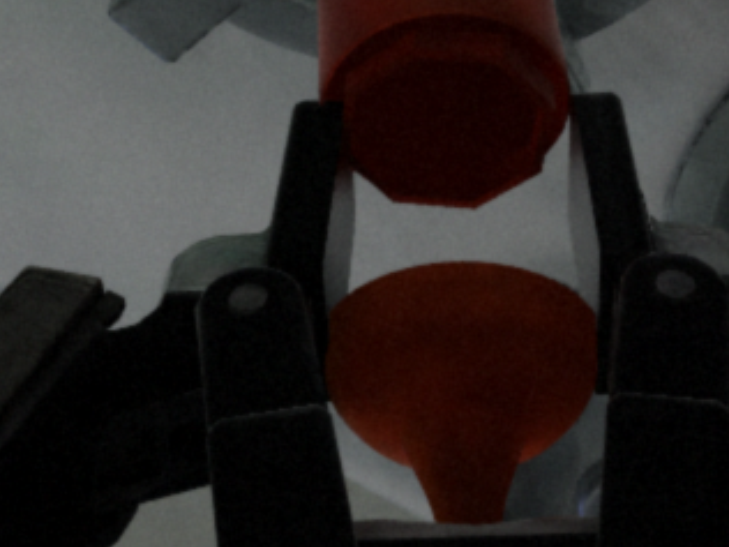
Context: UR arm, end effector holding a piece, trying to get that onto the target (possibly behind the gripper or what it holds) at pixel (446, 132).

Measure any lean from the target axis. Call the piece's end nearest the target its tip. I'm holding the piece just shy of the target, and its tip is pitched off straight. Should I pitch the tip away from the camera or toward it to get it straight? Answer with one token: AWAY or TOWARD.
AWAY
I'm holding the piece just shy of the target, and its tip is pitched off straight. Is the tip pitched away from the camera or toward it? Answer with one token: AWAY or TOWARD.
TOWARD
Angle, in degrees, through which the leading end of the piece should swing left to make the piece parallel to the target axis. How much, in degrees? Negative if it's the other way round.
1
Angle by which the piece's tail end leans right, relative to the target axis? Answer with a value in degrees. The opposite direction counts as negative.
-1
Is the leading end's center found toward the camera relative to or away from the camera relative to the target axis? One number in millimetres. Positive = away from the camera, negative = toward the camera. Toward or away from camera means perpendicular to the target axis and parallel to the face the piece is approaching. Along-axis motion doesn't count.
11.1
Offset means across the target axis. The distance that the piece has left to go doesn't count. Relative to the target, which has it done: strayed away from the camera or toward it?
away
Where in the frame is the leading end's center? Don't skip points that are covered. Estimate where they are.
(460, 346)
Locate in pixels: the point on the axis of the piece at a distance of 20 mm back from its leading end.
(460, 493)
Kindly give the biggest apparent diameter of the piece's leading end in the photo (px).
286 px
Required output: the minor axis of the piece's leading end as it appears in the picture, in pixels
166 px
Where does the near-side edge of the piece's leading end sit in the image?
(460, 256)
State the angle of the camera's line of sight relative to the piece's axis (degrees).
55°
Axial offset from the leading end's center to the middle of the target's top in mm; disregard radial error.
26.9 mm
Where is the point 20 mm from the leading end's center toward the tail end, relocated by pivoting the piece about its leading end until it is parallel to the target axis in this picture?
(461, 485)
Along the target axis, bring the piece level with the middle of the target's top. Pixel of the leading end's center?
(459, 192)
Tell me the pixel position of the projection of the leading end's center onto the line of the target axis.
(446, 285)
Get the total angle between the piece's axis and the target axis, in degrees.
5°
